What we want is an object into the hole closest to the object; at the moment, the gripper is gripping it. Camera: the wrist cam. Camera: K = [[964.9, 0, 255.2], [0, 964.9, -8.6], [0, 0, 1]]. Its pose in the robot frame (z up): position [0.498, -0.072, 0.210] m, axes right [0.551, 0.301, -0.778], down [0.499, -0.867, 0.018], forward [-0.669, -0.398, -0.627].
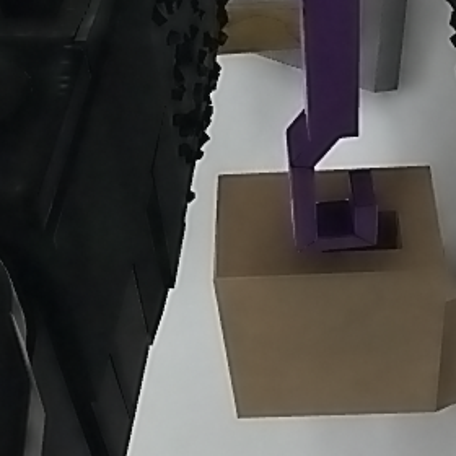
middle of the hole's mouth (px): [360, 230]
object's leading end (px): [333, 231]
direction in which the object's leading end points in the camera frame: [0.07, 0.75, 0.66]
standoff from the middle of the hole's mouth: 14.0 mm
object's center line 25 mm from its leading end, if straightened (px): [330, 139]
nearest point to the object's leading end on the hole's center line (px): [359, 186]
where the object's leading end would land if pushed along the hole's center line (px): [335, 275]

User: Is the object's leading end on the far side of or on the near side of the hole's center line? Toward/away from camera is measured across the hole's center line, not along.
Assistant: near side

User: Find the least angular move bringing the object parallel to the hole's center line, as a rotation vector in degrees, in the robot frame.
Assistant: [0, -1, 1]

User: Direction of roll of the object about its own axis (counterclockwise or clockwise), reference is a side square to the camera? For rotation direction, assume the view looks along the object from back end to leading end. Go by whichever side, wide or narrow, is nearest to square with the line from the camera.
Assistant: counterclockwise

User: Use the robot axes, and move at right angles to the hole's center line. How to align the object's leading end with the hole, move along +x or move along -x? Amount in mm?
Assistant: 5.3 mm -x

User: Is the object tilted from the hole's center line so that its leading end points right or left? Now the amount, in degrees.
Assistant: 0.5 deg left

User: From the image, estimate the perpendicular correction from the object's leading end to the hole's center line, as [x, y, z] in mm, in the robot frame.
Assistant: [-5.3, 4.5, -9.1]
